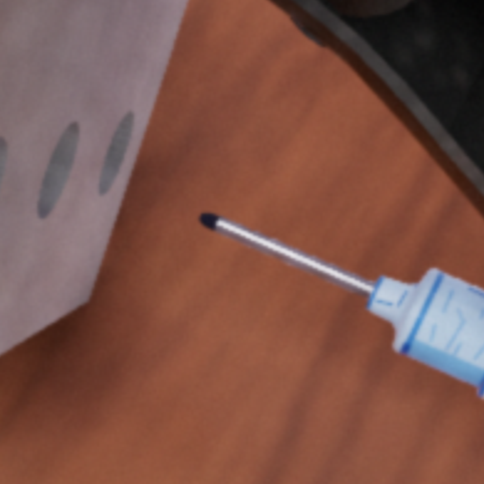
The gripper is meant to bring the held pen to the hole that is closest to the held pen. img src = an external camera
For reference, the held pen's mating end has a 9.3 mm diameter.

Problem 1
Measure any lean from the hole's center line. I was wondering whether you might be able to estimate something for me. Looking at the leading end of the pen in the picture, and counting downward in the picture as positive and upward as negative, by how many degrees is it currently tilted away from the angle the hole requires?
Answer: -4°
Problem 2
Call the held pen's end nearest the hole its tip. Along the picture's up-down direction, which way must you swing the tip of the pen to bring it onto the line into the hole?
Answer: Downward
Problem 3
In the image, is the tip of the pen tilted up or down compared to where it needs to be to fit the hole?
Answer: up
